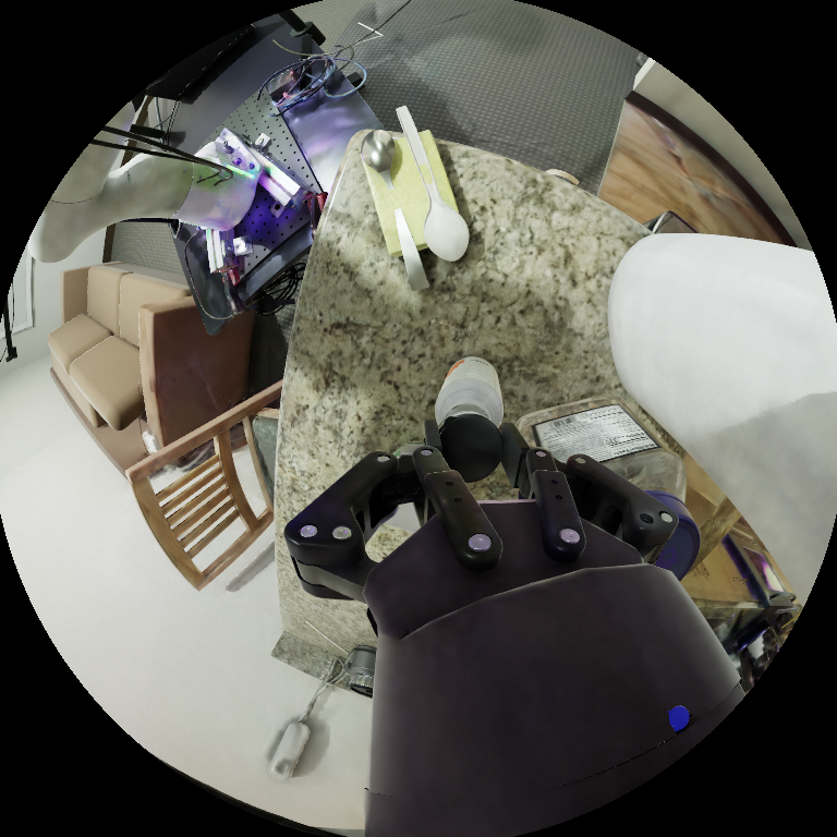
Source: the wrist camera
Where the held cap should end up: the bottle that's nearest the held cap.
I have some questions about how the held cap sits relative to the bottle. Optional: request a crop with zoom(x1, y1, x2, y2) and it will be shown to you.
zoom(400, 360, 530, 490)
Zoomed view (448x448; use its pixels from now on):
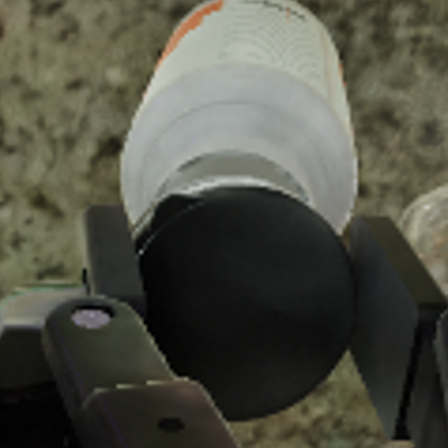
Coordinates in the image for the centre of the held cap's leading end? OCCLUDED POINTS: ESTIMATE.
(227, 288)
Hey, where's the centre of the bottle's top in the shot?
(231, 228)
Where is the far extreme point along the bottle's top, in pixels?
(221, 301)
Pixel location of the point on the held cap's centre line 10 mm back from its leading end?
(236, 303)
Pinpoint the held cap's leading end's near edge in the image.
(236, 174)
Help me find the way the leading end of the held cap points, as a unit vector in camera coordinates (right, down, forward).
[0.01, -0.16, 0.99]
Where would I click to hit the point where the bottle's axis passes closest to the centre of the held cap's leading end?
(225, 274)
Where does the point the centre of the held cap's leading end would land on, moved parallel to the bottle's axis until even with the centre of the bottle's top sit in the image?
(233, 242)
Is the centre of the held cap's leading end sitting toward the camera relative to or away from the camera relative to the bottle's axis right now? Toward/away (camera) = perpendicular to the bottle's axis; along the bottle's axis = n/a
away
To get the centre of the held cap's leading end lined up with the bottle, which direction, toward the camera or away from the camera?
toward
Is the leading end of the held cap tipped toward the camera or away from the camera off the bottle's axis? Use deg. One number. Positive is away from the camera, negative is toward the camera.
15.9
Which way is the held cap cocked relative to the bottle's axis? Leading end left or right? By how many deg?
9.9 degrees left
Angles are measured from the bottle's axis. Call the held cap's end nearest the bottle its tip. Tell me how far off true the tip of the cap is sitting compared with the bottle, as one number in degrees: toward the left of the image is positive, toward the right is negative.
9.9°
